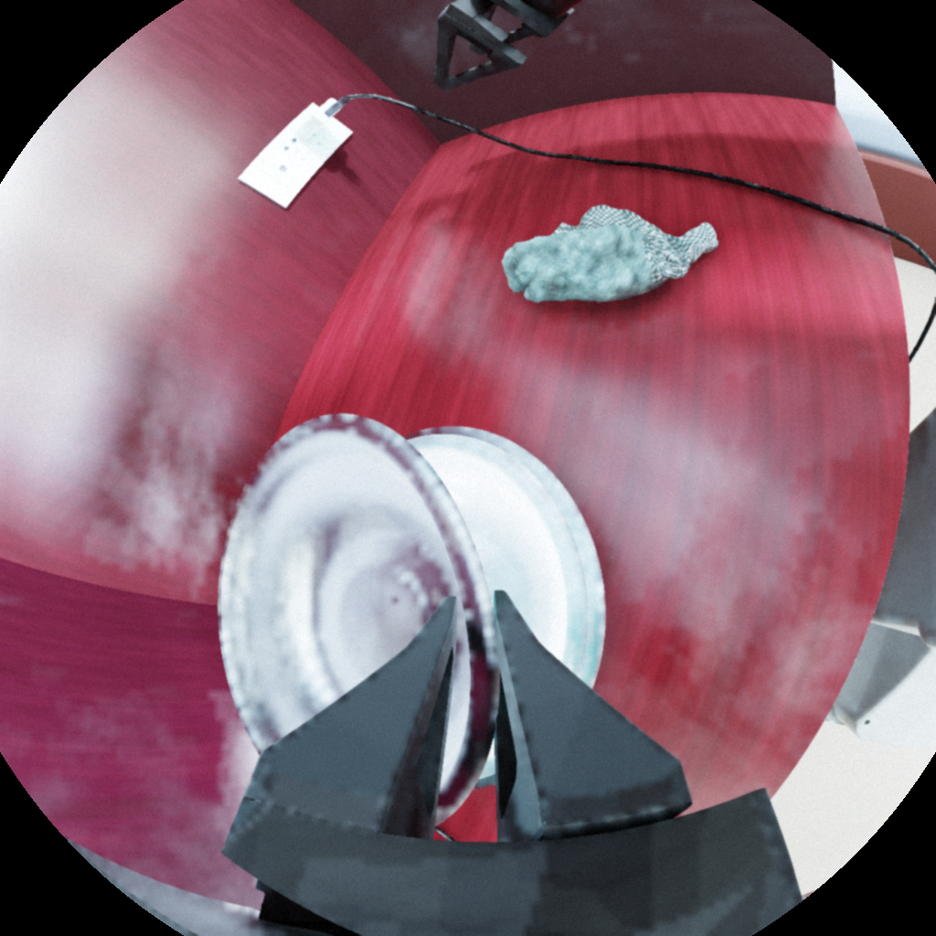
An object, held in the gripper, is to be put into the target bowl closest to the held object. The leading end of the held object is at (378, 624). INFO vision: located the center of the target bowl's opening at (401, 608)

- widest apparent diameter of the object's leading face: 209 px
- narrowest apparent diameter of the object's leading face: 151 px
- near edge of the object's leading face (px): (470, 623)
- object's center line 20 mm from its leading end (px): (346, 628)
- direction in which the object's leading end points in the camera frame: [0.53, 0.22, 0.82]
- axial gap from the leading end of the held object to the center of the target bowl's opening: 7.8 mm
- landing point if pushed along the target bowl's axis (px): (389, 624)
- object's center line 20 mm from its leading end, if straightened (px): (345, 624)

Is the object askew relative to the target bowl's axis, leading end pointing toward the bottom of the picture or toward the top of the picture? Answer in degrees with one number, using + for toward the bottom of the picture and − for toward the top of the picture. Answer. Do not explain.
-4

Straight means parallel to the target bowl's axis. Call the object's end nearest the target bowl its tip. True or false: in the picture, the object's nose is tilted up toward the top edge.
True

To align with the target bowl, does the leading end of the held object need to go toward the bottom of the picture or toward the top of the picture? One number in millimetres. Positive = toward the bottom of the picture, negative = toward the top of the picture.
-7.7

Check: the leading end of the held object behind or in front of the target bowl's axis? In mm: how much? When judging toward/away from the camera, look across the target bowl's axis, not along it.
8.4 mm behind

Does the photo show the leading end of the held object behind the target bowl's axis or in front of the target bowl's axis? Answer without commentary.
behind
